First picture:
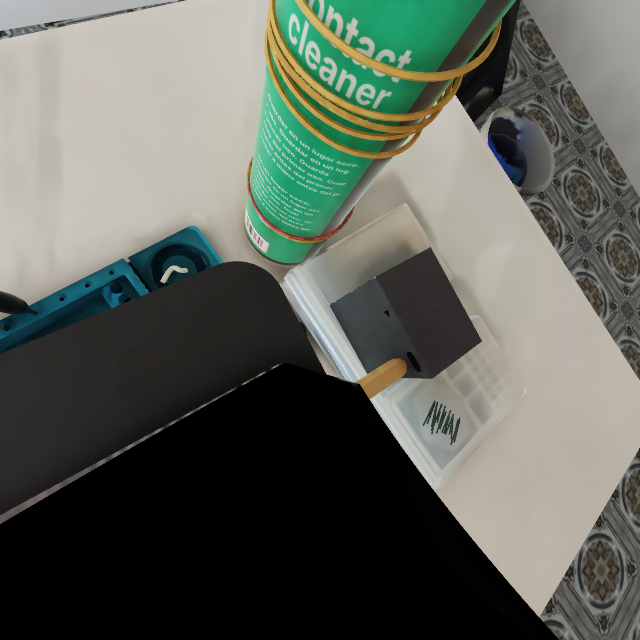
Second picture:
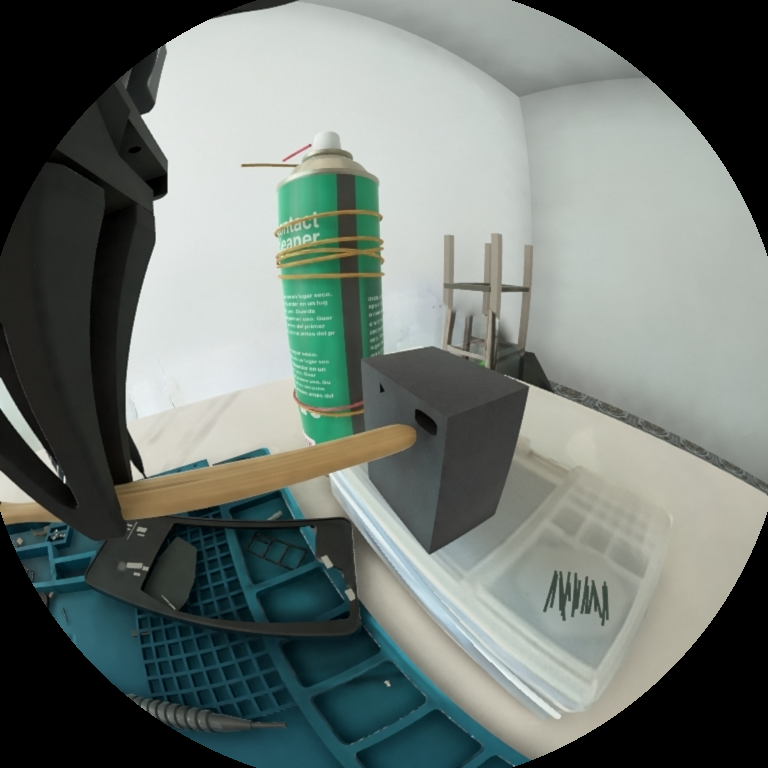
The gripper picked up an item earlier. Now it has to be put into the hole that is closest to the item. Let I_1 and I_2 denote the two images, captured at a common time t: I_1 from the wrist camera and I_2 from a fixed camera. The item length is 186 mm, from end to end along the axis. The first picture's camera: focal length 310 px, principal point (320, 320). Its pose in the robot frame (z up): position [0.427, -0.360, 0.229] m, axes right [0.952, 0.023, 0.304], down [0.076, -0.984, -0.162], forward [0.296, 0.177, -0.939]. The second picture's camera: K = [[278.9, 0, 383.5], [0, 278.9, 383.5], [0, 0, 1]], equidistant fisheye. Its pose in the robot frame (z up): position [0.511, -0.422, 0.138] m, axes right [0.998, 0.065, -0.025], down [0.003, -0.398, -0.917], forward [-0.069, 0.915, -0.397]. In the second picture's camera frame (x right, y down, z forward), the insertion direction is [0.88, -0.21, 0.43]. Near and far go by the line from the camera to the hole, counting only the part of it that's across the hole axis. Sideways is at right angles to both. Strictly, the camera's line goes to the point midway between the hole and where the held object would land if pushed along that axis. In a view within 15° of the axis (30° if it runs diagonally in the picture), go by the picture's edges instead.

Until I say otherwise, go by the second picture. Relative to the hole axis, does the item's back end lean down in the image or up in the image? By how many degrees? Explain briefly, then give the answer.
Leading end at (413, 431)
50 mm back along its center line: (242, 478)
If it were straight, that would be at (242, 482)
The difference has a component of 4.5 px up in the image
At about 3.96 px/mm, that's 4.5 / 3.96 = 1.1 mm
Its back end leans asin(1.1 / 50) = 1° that way, so its leading end points down in the image
Answer: Up, 1 deg
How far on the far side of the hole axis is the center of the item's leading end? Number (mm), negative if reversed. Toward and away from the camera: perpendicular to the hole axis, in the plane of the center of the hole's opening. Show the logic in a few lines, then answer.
The second picture: leading end at (413, 431), hole at (425, 422)
The first picture: leading end at (404, 363), hole at (413, 361)
Let g be the gap along the axis, d the offset away from the second picture's camera, and s the offset downward in the second picture
s ≈ 1.7 mm
In the second picture it looks 4.2 mm out along the axis: 0.85 g + 0.52 d - 0.01 s = 4.2
In the first picture it looks -2.2 mm across the axis (down is positive): -0.94 d + 0.35 s = -2.2
Solving: g = 3.1 mm, d = 3.0 mm
Answer: 3.0
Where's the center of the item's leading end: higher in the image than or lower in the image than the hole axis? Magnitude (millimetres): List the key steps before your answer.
Leading end at (413, 431), hole at (425, 422)
Gap along the axis ≈ 3.1 mm
Pushed straight in, it lands at (422, 428)
Its miss has a component of 5.5 px down in the image
Scale that way ≈ 3.33 px/mm
Offset = 5.5 / 3.33 = 1.7 mm
Answer: Lower, 1.7 mm
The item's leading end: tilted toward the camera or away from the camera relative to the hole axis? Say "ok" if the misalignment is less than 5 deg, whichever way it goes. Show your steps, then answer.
Leading end at (413, 431)
50 mm back along its center line: (242, 478)
If it were straight, that would be at (242, 482)
The difference has a component of 0.4 px away from the camera
At about 0.52 px/mm, that's 0.4 / 0.52 = 0.8 mm
Its back end leans asin(0.8 / 50) = 1° that way, so its leading end points toward the camera
Answer: ok
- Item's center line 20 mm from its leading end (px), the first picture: (373, 383)
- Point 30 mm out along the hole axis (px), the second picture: (327, 452)
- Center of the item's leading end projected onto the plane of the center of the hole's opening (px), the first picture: (409, 359)
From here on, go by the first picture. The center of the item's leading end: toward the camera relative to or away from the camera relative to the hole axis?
Away
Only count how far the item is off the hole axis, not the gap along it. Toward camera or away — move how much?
2.6 mm toward the camera.
